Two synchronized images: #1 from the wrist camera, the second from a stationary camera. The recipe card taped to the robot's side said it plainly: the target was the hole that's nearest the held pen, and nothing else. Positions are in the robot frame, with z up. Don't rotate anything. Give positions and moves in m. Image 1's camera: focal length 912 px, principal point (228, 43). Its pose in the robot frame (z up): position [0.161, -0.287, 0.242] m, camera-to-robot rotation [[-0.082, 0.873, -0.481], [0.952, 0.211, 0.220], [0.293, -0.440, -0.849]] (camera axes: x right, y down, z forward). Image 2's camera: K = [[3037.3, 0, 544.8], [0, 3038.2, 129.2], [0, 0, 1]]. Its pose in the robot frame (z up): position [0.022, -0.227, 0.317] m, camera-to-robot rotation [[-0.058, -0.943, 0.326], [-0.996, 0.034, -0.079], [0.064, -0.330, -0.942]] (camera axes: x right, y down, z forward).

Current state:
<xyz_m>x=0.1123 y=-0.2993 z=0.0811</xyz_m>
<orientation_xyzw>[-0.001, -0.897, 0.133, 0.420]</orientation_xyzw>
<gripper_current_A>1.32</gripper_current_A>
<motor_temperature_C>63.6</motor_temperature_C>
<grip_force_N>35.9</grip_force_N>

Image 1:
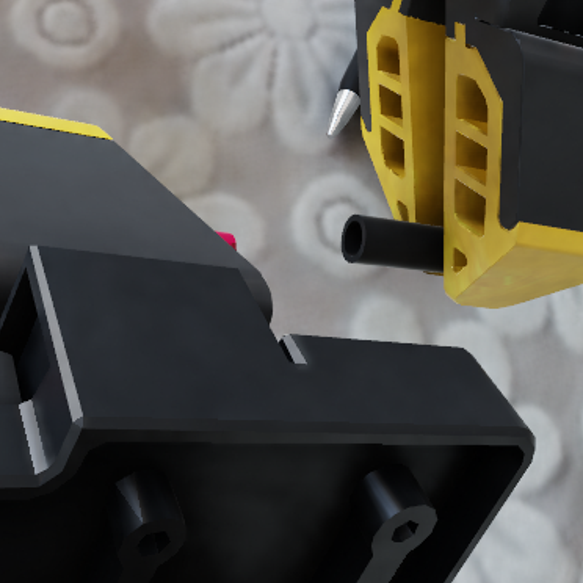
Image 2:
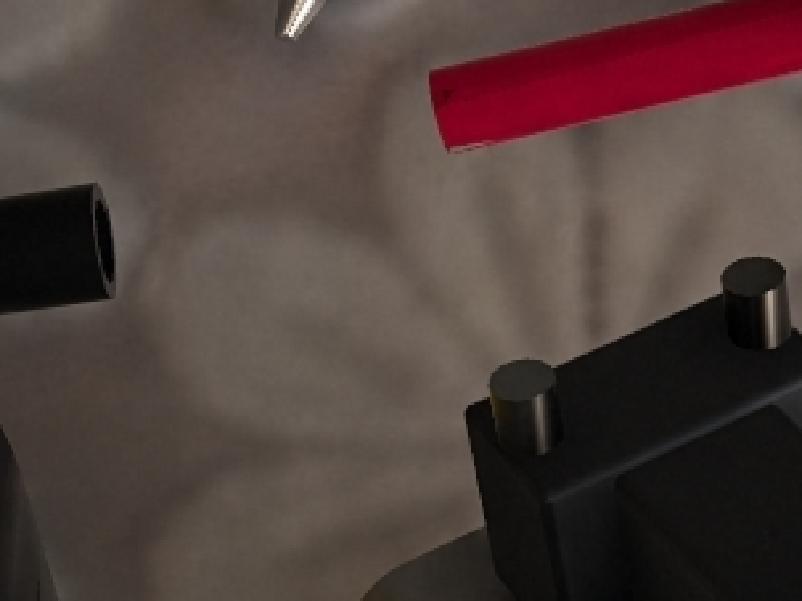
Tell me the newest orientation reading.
[-0.001, -0.897, 0.133, 0.420]
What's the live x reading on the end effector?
0.1123
